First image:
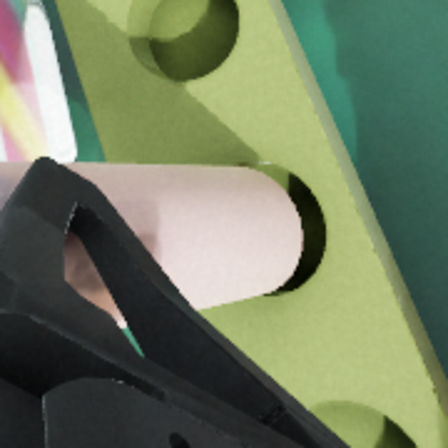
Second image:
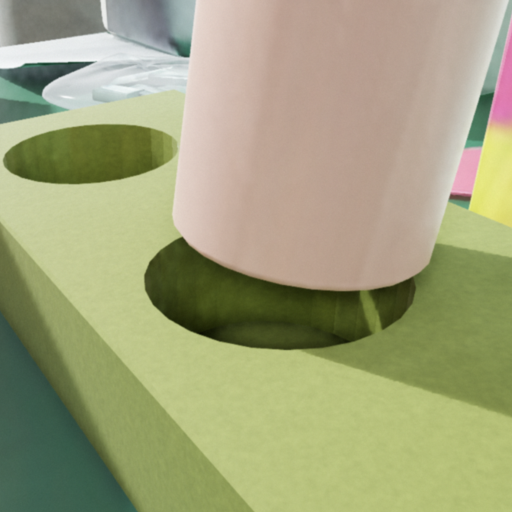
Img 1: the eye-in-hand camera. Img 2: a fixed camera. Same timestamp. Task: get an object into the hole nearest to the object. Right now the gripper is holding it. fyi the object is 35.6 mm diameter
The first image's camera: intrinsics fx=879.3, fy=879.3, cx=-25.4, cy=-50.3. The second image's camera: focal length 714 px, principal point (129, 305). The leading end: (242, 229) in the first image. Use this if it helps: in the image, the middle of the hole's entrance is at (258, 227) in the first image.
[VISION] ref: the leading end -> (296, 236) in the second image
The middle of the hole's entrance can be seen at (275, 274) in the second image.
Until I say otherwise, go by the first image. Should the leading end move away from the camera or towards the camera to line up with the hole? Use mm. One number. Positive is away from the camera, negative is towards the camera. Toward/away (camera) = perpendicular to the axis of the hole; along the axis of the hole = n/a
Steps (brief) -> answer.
The first image: leading end at (242, 229), hole at (258, 227)
The second image: leading end at (296, 236), hole at (275, 274)
Let g be the gap along the axis, d the offset away from the first image's camera, and s the offset downward in the first image
s ≈ 0.4 mm
In the first image it looks 4.5 mm out along the axis: 0.26 g + 0.97 d = 4.5
In the second image it looks 5.5 mm out along the axis: 0.88 g + 0.2 d + 0.44 s = 5.5
Solving: g = 5.3 mm, d = 3.2 mm
Final answer: -3.2
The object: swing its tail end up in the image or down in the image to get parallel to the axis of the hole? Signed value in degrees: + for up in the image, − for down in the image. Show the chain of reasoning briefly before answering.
Leading end at (242, 229)
50 mm back along its center line: (157, 238)
If it were straight, that would be at (185, 233)
The difference has a component of 3.3 px down in the image
At about 4.29 px/mm, that's 3.3 / 4.29 = 0.8 mm
Its tail end leans asin(0.8 / 50) = 1° that way, so its leading end points up in the image
Final answer: 1
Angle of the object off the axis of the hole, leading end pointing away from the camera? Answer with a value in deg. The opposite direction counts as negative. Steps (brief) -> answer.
If it were straight, the object would be seen about 16° from end-on
It's seen about 24° from end-on
Its tail end leans 24 - 16 = 8° away from the camera, so its leading end points towards the camera
Final answer: -8
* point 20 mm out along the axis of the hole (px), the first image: (239, 228)
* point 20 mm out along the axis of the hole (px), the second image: (281, 139)
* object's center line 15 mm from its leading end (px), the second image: (317, 131)
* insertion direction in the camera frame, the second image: [0.06, 0.85, 0.52]
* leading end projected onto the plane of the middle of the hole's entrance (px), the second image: (294, 269)
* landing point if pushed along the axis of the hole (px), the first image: (247, 229)
